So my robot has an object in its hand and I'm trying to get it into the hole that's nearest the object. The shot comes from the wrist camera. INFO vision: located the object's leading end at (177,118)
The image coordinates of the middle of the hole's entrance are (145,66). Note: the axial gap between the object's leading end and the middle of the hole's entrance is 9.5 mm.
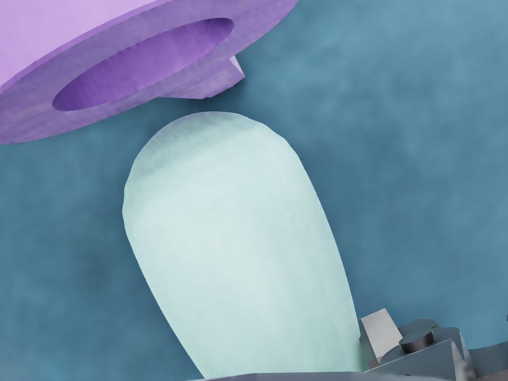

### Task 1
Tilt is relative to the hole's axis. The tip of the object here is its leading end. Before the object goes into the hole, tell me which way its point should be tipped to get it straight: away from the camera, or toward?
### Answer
Away
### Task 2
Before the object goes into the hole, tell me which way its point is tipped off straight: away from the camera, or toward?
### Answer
Toward
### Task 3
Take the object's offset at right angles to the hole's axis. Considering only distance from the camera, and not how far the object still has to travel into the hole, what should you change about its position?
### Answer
Move it closer to the camera
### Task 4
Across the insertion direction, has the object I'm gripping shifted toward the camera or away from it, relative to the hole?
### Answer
It has shifted away from the camera.
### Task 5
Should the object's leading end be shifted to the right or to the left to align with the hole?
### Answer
left
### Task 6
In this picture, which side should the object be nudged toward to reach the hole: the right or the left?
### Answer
It should be nudged toward the left.
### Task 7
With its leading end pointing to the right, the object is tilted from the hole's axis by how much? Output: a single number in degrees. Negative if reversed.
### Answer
1
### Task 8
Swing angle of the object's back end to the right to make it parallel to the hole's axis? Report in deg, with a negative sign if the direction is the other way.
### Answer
1
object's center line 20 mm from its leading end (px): (227,225)
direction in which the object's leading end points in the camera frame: [-0.41, -0.91, -0.09]
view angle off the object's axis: 87°
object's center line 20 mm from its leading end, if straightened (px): (229,225)
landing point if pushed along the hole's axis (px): (153,68)
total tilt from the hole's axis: 6°
